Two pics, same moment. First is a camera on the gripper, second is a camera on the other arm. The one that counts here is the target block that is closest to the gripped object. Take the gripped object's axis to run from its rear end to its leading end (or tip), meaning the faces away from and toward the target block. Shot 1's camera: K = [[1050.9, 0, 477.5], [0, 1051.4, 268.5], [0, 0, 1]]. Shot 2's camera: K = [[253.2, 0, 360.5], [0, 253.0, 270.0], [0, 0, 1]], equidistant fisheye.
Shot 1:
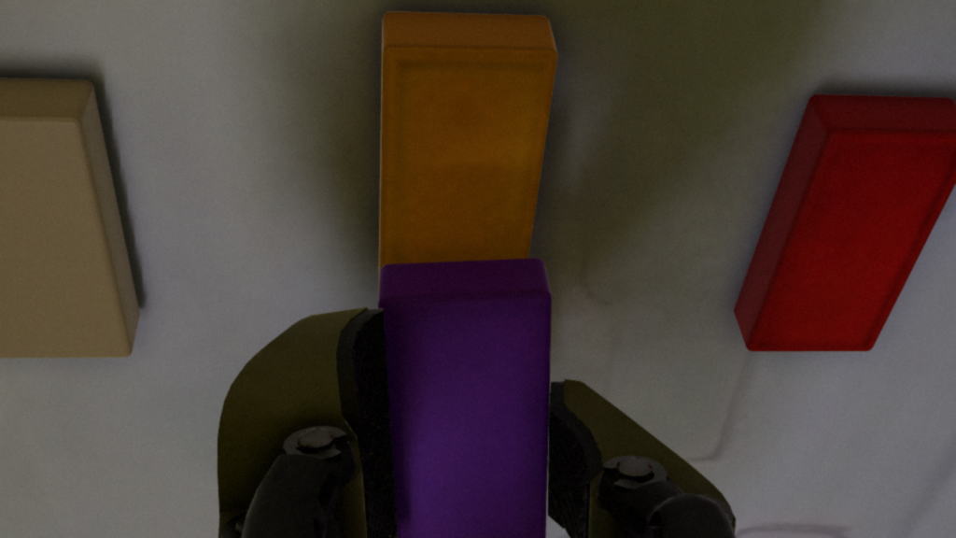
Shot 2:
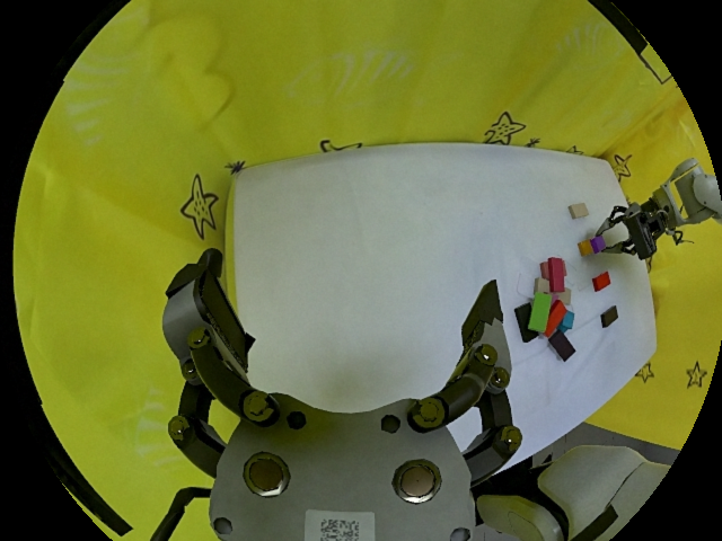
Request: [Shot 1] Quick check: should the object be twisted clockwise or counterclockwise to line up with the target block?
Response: clockwise

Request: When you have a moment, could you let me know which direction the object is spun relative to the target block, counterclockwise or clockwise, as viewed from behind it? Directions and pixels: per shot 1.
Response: Counterclockwise

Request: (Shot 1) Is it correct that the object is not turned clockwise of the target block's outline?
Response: Yes

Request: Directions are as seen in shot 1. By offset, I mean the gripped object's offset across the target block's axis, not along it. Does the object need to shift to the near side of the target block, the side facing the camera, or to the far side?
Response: near

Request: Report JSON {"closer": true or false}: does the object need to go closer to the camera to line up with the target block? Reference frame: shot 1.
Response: {"closer": true}

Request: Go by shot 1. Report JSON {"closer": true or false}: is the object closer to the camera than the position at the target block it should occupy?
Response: {"closer": false}

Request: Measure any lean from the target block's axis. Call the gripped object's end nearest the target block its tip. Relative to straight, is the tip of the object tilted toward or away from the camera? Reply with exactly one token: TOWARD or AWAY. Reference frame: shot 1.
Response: AWAY

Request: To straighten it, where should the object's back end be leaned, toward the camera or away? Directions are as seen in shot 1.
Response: It should be leaned away from the camera.
